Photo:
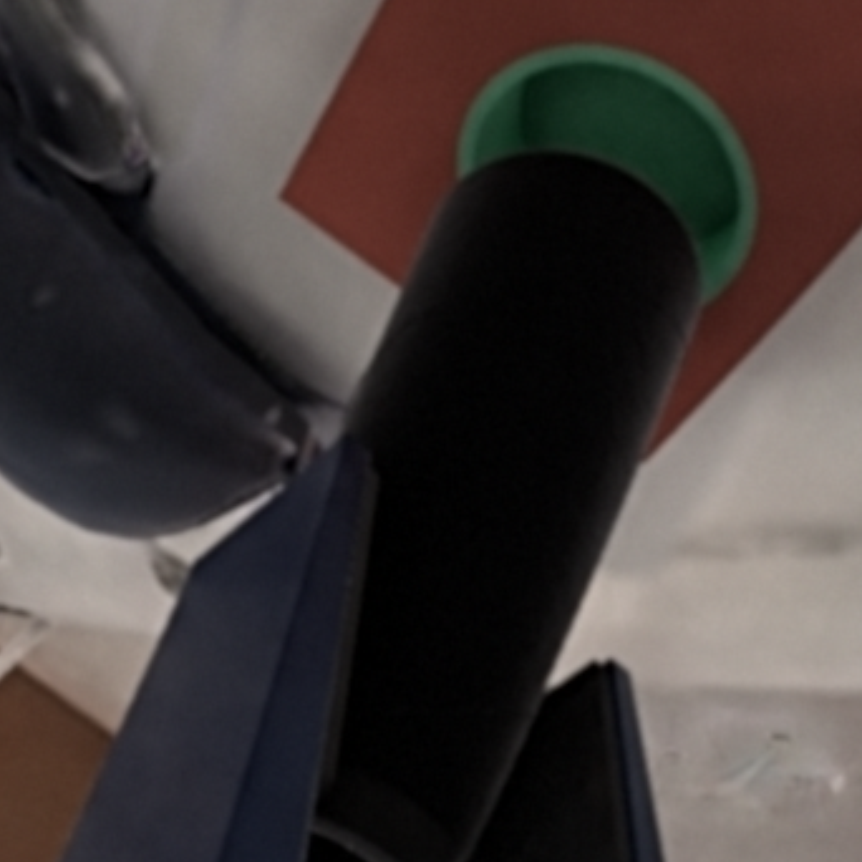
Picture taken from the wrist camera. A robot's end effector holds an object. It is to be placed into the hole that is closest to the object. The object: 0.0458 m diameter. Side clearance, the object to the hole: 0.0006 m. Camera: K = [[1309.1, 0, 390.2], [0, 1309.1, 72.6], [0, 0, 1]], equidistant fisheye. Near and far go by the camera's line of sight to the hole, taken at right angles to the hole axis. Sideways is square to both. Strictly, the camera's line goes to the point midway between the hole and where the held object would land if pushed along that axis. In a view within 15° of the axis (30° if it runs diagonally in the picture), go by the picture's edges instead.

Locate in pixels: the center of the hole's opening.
[602, 193]
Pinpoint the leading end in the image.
[568, 259]
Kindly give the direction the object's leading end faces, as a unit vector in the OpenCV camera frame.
[0.34, -0.44, 0.83]
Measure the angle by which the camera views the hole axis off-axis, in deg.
33°
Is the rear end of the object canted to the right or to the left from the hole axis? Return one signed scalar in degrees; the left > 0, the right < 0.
-7
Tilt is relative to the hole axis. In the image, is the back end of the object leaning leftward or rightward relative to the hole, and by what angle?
Rightward, 7°
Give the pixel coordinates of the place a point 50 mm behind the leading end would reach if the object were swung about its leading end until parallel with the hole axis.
[444, 443]
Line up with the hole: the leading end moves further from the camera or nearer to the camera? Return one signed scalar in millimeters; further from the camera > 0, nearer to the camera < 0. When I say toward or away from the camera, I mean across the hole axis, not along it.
-7.7
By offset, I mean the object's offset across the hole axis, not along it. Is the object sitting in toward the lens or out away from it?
out
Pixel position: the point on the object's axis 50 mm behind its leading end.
[482, 465]
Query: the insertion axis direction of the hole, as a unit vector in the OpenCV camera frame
[0.44, -0.38, 0.81]
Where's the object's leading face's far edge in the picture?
[512, 342]
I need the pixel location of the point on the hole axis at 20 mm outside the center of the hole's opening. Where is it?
[563, 252]
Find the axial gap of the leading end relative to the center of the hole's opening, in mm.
10.1 mm
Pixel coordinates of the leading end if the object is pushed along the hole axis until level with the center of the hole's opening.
[588, 229]
